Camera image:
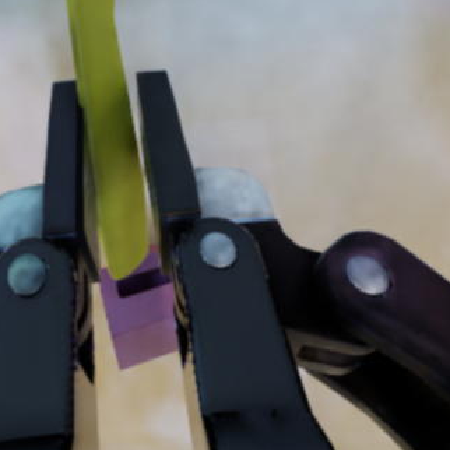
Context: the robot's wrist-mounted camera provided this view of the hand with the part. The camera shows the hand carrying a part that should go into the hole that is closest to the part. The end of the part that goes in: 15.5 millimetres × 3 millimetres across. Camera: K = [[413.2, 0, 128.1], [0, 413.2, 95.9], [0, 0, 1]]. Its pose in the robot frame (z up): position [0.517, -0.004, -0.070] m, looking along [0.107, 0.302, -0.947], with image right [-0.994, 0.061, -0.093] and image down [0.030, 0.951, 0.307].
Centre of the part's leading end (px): (130, 268)
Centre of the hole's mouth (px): (144, 281)
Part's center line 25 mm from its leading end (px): (122, 211)
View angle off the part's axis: 33°
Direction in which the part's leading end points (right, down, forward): [0.09, 0.82, 0.56]
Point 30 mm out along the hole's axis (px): (137, 227)
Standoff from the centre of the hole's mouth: 17 mm
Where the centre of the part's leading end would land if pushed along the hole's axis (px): (135, 295)
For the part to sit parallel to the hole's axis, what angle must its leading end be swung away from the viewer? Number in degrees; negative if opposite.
3
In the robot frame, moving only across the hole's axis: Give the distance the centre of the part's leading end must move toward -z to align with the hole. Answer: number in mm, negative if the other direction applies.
5
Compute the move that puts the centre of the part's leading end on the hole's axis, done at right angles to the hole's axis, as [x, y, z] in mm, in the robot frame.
[-3.0, -1.7, -4.6]
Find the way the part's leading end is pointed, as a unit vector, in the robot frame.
[0.00, 0.96, -0.29]
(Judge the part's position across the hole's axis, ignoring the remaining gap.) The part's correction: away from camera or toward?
Away from the camera.
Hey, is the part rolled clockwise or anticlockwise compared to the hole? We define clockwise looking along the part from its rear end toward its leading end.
Anticlockwise
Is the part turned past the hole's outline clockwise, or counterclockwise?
counterclockwise
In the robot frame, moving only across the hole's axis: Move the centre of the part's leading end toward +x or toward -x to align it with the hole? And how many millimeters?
3 mm -x
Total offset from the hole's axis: 6 mm
